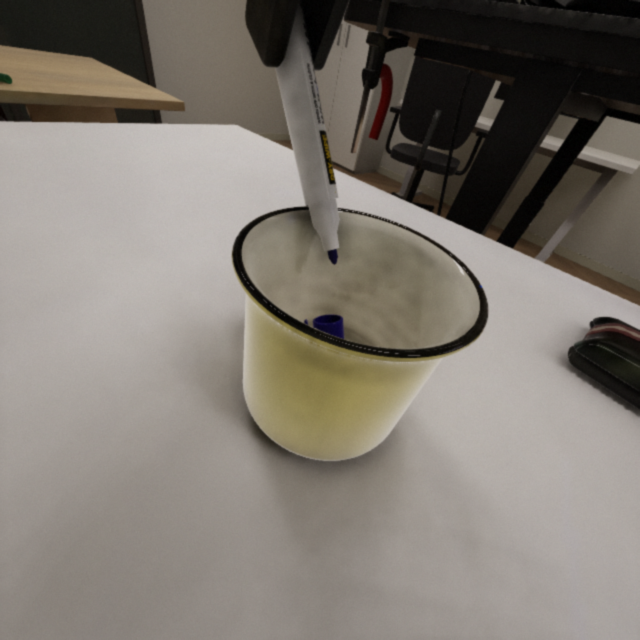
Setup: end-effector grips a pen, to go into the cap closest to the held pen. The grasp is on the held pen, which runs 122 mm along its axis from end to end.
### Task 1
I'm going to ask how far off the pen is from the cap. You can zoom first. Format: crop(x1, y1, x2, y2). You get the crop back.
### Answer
crop(250, 180, 420, 350)
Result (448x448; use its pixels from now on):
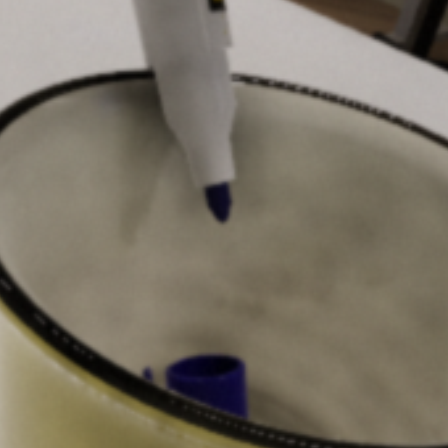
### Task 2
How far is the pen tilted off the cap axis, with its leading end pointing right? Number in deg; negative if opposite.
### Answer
+7
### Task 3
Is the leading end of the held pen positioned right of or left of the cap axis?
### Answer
Right
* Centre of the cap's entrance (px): (204, 366)
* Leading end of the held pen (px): (223, 223)
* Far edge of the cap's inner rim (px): (204, 356)
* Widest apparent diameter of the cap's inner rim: 68 px
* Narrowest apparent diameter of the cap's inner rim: 21 px
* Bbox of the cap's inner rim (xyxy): [171, 355, 238, 377]
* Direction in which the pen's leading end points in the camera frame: [0.22, 0.92, 0.33]
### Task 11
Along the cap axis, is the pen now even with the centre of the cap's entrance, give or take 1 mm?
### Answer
No
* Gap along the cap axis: 26.9 mm
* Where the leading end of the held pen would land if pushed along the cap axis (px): (234, 363)
